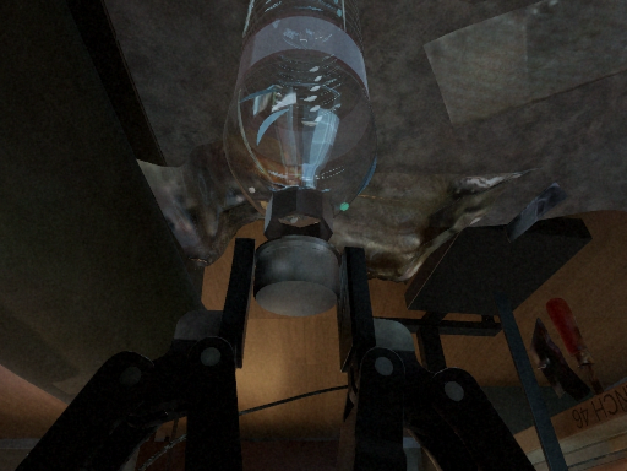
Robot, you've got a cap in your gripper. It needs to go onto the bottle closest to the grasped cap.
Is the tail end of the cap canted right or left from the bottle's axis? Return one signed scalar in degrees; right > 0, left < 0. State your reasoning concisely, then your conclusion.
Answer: Leading end at [297, 259]
10 mm back along its center line: [297, 284]
If it were straight, that would be at [297, 283]
The difference has a component of 0.1 px left
At about 2.99 px/mm, that's 0.1 / 2.99 = 0.0 mm
Its tail end leans asin(0.0 / 10) = 0° that way
Answer: 0

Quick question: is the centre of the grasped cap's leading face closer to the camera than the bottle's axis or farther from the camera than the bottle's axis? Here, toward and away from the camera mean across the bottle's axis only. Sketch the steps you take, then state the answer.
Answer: Leading end at [297, 259], bottle at [298, 233]
Gap along the axis ≈ 7.7 mm
Pushed straight on, it lands at [298, 241]
Its miss has a component of 7.4 px farther from the camera
Scale that way ≈ 1.73 px/mm
Offset = 7.4 / 1.73 = 4.3 mm
Answer: farther

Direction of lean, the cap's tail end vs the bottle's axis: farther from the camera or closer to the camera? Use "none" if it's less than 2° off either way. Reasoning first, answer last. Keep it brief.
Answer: If it were straight, the cap would be seen about 55° from end-on
It's seen about 59° from end-on
Its tail end leans 59 - 55 = 4° farther from the camera, so its leading end points closer to the camera
Answer: farther
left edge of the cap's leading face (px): [253, 257]
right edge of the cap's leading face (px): [341, 260]
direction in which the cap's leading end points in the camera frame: [0.01, -0.83, 0.56]
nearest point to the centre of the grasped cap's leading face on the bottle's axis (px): [297, 251]
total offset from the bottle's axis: 4.3 mm
